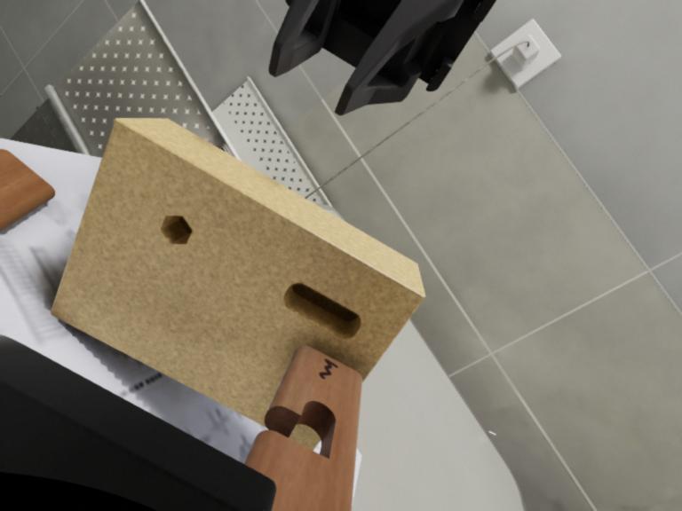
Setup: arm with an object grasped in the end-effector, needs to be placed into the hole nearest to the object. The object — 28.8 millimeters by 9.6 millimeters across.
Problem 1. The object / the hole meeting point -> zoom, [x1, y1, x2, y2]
[110, 111, 510, 511]
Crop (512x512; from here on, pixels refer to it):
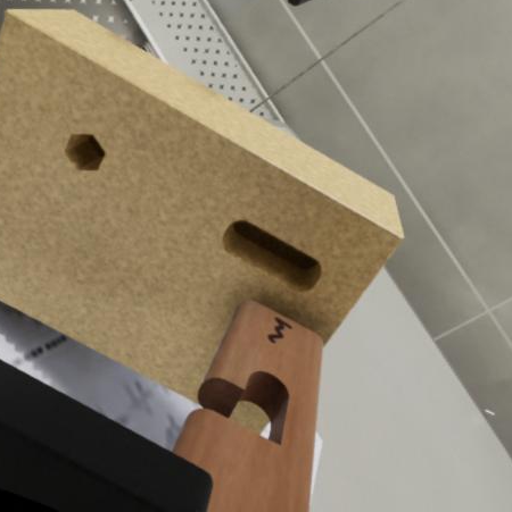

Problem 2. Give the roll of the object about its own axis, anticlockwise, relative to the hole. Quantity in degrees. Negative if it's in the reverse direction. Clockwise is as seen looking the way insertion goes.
+3

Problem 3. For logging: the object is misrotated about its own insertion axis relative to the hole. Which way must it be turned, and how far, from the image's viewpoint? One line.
clockwise 3 degrees

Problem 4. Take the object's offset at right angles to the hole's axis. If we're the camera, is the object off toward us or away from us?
away from us

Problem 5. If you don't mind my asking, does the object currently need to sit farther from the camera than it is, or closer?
closer

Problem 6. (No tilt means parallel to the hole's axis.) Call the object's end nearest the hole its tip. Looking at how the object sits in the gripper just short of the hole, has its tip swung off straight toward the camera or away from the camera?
Its tip has swung 6° away from the camera.

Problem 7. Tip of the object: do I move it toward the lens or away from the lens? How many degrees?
Toward the lens, 6°

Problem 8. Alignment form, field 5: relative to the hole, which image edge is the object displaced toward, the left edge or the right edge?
Right edge

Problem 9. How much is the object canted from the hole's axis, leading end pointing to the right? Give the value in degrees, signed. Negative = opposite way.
+1

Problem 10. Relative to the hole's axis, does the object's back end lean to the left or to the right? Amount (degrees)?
Left, 1 degree

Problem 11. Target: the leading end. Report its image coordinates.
[278, 329]

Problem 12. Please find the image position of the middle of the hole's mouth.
[271, 256]

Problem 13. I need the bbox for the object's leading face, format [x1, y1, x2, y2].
[234, 300, 323, 359]

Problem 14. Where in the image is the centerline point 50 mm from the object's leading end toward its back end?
[247, 451]

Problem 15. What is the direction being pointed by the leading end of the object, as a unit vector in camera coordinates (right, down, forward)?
[0.10, -0.23, 0.97]

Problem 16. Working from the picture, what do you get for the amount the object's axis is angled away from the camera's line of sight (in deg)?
30 degrees

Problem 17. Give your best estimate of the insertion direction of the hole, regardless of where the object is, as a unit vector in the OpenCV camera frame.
[0.10, -0.32, 0.94]

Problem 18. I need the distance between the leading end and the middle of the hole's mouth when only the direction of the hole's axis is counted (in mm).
6.3 mm

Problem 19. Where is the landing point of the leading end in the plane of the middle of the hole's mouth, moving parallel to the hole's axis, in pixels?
[281, 318]

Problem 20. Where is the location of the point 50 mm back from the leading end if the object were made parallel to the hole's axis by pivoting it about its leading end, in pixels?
[247, 470]
